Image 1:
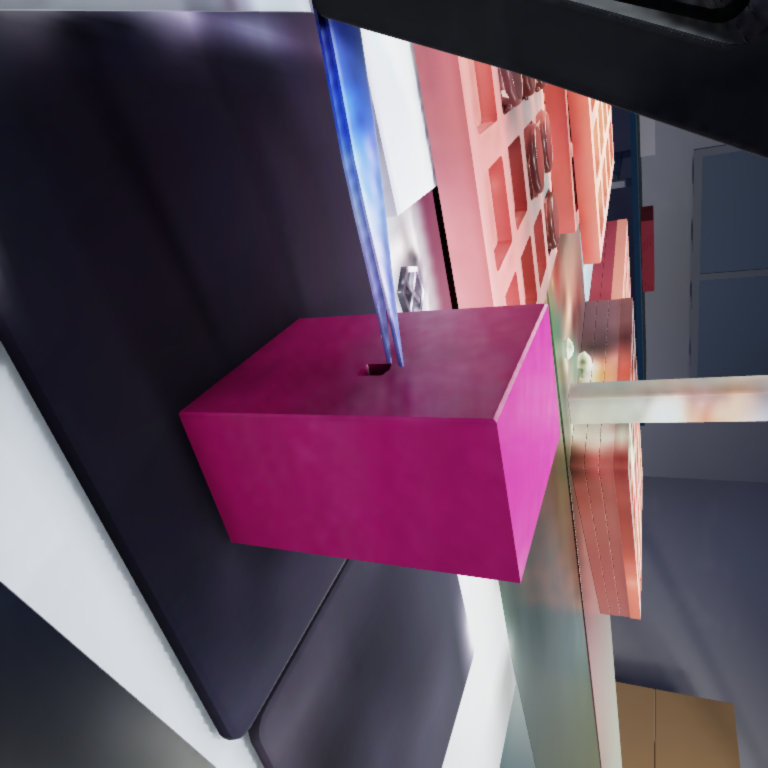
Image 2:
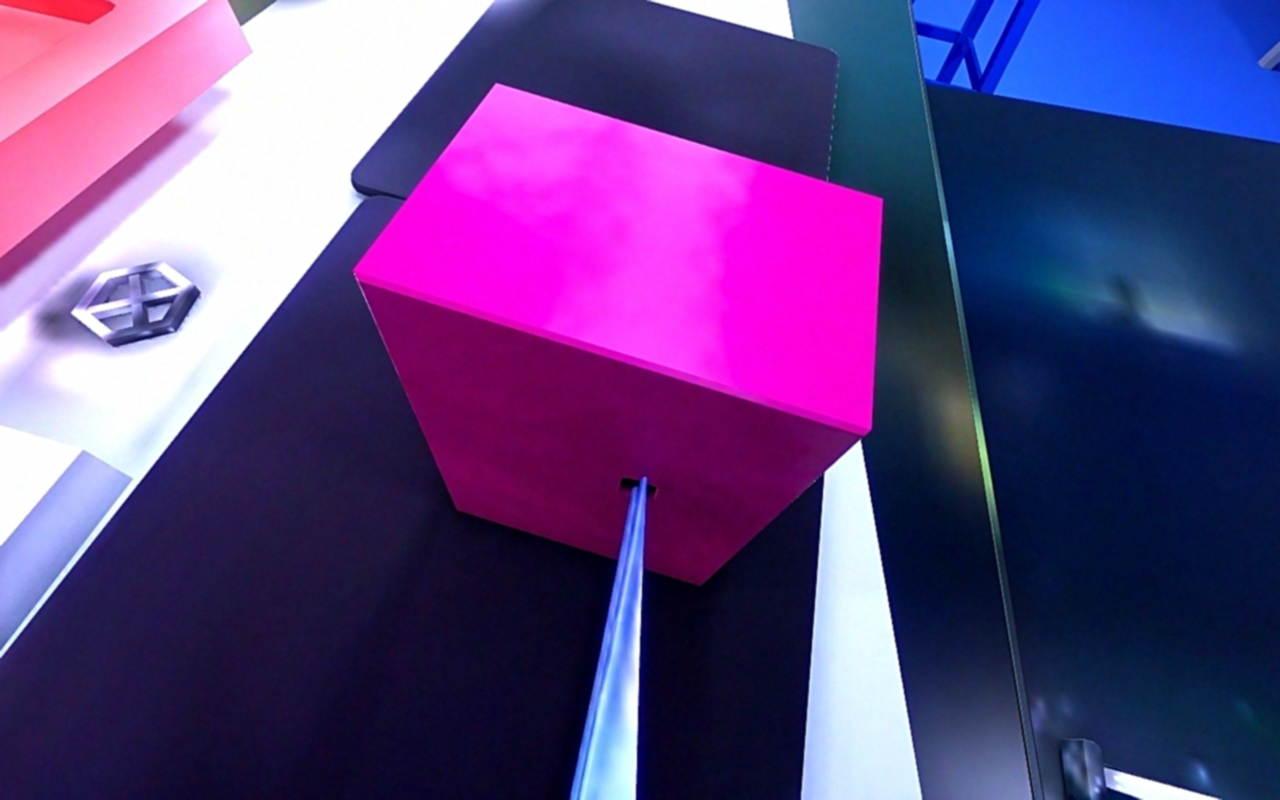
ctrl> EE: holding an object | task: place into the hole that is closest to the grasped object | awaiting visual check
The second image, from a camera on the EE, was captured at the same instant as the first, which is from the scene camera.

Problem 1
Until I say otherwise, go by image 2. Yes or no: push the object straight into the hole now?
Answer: No. Tilt the object's rear end 8° left and 7° to the far side, pivoting on its leading end. Move the object 6 mm to the far side. Then guide it straight in.
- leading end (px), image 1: [395, 364]
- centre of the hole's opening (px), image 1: [374, 369]
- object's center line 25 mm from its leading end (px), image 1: [379, 265]
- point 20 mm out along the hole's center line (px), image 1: [355, 289]
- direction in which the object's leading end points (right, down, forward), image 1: [0.14, 0.80, 0.59]
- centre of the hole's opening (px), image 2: [638, 490]
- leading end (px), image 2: [639, 483]
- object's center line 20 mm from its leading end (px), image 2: [623, 619]
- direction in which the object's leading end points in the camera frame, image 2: [0.10, -0.78, 0.62]
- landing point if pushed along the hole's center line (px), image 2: [641, 476]
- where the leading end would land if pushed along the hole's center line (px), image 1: [396, 368]
